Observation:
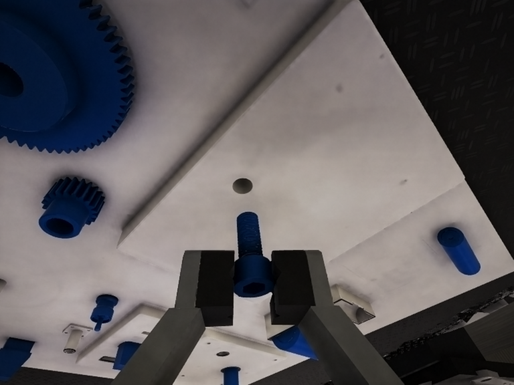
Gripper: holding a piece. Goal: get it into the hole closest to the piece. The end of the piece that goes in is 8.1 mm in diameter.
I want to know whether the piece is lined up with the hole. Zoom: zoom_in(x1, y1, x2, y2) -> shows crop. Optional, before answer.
zoom_in(160, 130, 320, 290)
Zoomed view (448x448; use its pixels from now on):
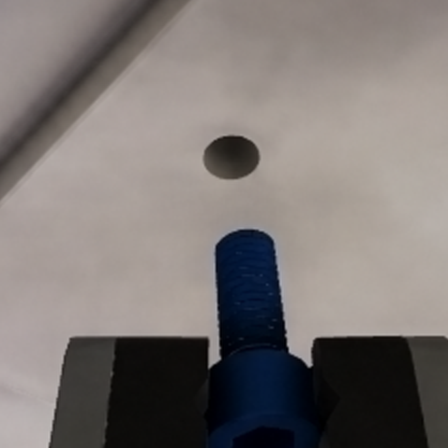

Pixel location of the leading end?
(244, 247)

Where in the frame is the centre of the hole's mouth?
(231, 158)

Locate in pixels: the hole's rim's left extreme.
(203, 161)

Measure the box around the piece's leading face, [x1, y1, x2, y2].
[214, 227, 274, 266]

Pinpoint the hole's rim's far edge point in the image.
(233, 179)

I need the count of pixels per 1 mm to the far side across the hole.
4.8

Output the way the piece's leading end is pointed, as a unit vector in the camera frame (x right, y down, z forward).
[-0.10, -0.68, 0.72]

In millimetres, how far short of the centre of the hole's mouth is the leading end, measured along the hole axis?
23.4 mm

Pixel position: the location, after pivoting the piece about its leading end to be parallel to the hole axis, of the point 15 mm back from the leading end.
(253, 337)

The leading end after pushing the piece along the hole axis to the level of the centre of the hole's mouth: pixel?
(234, 142)

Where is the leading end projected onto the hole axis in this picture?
(241, 264)

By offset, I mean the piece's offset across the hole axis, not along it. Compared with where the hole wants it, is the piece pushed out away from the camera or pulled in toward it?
Pulled in

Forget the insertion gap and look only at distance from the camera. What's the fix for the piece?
Move it away from the camera.

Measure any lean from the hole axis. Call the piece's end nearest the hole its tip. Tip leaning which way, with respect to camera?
Toward the camera.

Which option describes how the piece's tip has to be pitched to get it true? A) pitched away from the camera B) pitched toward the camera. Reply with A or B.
A

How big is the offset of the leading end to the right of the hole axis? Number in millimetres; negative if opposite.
0.7

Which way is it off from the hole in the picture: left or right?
Right

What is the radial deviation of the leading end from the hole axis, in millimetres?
3.3 mm

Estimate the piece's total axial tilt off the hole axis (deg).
3°
